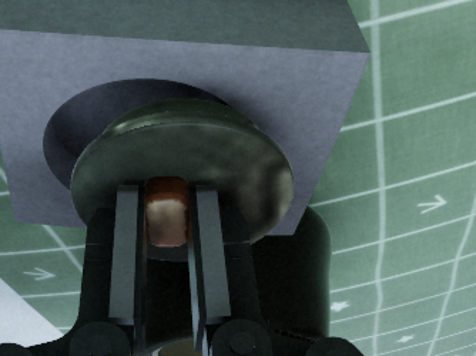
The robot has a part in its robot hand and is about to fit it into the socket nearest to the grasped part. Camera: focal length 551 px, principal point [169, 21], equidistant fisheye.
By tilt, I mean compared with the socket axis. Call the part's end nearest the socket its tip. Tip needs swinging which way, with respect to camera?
Toward the camera.

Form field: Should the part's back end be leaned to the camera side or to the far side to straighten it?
The back end should be leaned 3° to the far side.

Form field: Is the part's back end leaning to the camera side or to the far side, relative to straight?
The back end leans 3° to the camera side.

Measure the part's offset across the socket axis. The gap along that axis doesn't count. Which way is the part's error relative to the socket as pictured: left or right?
Right

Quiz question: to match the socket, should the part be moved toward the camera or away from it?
Away from it

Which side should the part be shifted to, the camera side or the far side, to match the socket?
The far side, 1.3 mm.

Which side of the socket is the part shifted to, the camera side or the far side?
The camera side, 1.3 mm.
